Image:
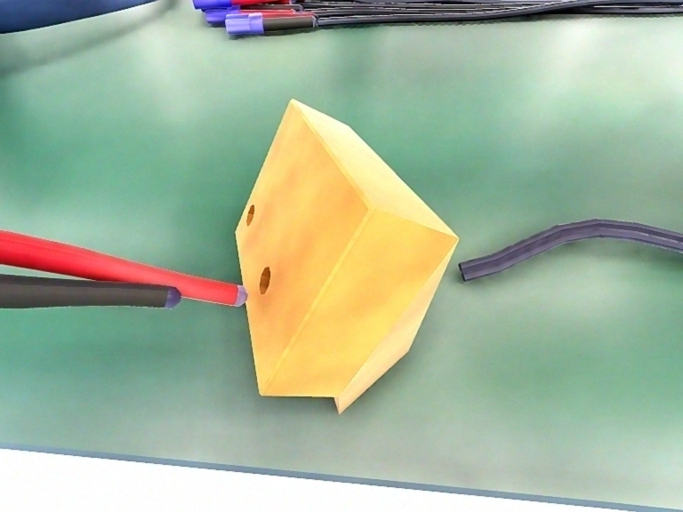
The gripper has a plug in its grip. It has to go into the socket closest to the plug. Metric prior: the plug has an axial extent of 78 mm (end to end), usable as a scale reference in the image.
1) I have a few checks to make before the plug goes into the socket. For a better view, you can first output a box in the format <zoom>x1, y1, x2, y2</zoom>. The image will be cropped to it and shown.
<zoom>90, 220, 290, 420</zoom>
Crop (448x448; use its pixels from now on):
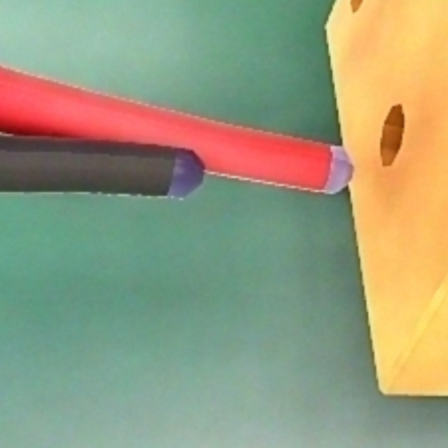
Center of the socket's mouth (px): [391, 135]
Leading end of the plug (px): [351, 172]
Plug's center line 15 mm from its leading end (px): [207, 152]
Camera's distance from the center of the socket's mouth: 9.4 cm

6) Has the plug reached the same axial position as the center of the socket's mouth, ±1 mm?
No
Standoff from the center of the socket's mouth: 4.0 mm
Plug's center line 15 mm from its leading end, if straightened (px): [208, 148]
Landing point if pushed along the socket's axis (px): [386, 177]

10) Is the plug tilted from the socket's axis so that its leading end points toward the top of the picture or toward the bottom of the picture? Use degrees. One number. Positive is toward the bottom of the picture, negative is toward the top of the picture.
-1

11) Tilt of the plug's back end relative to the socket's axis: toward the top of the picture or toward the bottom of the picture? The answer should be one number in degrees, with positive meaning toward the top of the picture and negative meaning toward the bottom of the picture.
-1

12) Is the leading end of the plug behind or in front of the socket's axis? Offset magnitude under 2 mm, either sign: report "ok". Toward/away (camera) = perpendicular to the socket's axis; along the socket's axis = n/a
ok

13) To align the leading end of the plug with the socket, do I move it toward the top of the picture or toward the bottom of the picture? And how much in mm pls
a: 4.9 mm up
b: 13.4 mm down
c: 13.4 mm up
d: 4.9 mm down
a

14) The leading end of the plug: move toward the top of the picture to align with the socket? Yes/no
Yes
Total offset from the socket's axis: 5.0 mm
